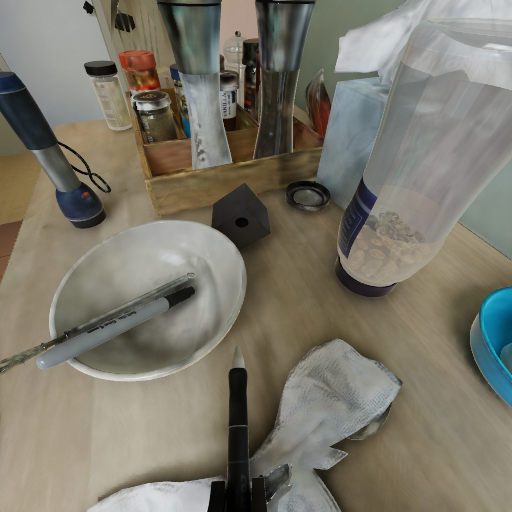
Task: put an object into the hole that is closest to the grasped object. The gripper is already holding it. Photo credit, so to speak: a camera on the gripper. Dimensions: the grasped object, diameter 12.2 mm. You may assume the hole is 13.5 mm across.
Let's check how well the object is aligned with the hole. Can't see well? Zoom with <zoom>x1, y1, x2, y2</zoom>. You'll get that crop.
<zoom>60, 200, 330, 470</zoom>
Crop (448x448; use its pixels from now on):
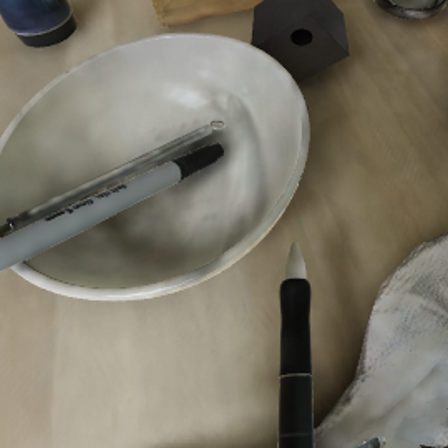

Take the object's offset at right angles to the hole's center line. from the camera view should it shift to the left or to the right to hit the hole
to the right

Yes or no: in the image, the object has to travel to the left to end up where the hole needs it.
No

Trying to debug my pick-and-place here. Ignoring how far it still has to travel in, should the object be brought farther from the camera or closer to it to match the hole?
Closer

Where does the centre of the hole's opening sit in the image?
[301, 37]

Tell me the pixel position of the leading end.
[295, 243]

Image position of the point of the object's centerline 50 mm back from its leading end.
[295, 394]

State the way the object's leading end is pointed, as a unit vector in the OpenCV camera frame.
[-0.05, -0.75, 0.66]

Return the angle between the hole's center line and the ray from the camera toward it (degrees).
41 degrees

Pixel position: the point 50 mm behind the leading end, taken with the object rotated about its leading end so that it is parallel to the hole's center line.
[296, 394]

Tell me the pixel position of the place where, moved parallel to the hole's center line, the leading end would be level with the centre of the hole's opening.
[292, 40]
